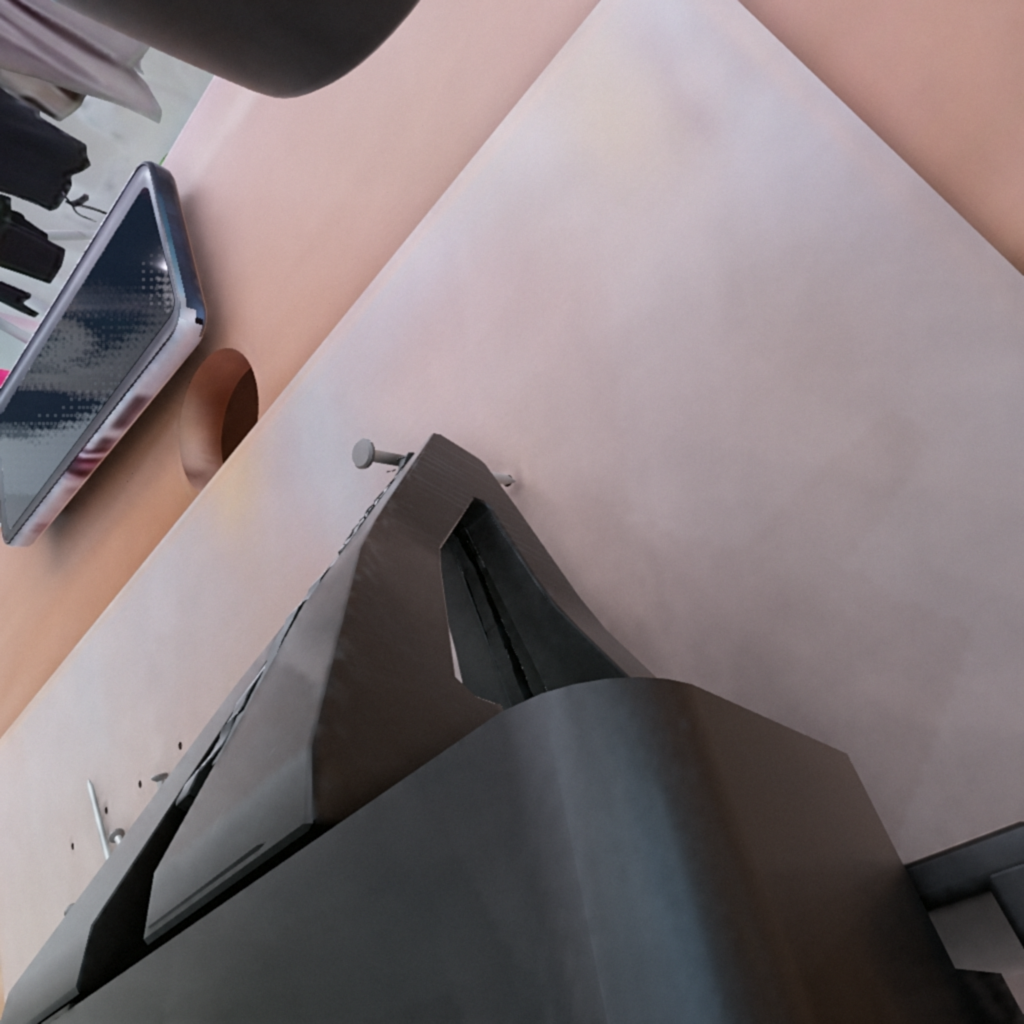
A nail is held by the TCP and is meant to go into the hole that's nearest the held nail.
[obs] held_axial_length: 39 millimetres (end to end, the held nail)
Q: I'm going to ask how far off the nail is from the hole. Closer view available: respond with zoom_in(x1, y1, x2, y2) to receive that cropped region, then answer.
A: zoom_in(480, 430, 580, 530)
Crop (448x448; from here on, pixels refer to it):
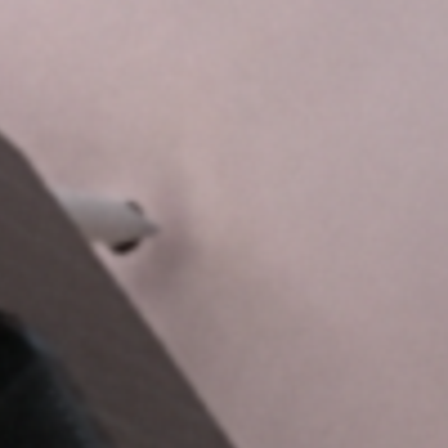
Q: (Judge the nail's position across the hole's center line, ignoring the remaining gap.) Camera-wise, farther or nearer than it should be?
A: Nearer
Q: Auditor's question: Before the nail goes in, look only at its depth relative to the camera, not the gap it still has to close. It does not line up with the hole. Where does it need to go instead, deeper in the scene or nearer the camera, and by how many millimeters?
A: Deeper in the scene, 2.3 mm
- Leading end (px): (157, 229)
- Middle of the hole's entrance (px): (123, 227)
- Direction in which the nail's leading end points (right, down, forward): [0.62, 0.07, 0.78]
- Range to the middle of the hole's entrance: 13.5 cm
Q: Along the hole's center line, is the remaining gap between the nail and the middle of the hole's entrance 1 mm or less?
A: Yes
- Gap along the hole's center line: 0.5 mm
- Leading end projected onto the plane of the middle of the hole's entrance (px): (163, 231)
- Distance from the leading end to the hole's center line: 2.3 mm
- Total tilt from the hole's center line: 1°
